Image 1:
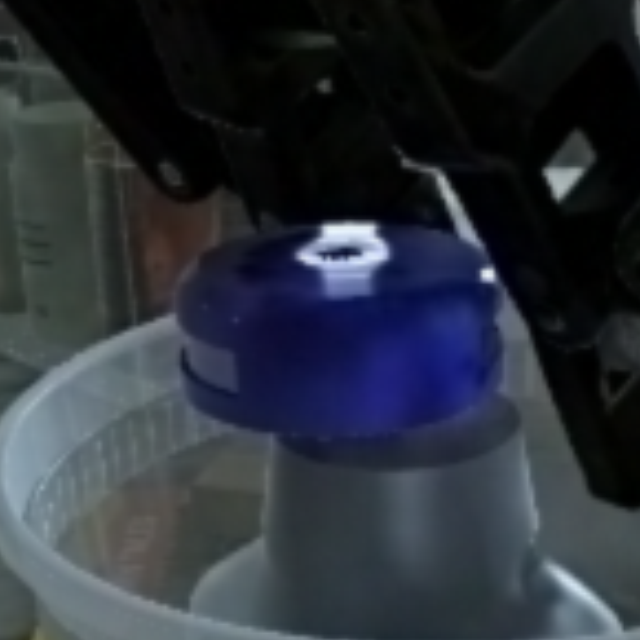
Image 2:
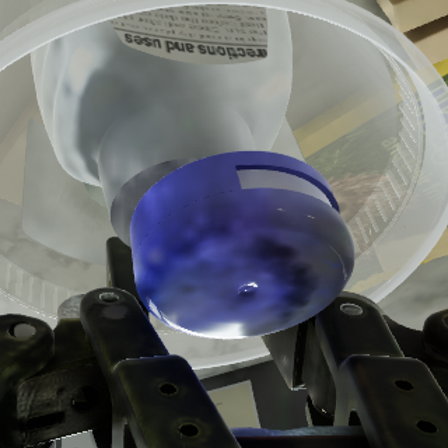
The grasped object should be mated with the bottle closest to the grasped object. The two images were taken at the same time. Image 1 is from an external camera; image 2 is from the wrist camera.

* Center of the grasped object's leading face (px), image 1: (341, 375)
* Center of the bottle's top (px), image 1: (395, 417)
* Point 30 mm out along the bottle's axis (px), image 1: (386, 176)
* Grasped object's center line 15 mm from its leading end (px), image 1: (336, 260)
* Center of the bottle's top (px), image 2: (184, 213)
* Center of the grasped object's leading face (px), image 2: (230, 224)
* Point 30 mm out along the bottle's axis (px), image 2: (209, 345)
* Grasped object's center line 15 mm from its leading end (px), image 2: (246, 287)
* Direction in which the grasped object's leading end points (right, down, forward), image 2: [-0.03, -0.68, 0.73]
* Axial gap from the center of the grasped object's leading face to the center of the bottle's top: 3 mm
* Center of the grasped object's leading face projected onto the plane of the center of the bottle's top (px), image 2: (227, 211)
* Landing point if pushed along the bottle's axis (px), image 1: (343, 401)

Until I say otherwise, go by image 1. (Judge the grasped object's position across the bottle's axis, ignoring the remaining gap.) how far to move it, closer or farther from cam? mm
closer, 6 mm

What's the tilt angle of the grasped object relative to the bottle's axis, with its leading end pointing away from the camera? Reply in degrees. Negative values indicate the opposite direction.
-1

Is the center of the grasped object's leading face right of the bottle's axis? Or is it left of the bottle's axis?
Left

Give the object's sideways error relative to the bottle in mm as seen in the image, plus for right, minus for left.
-6 mm
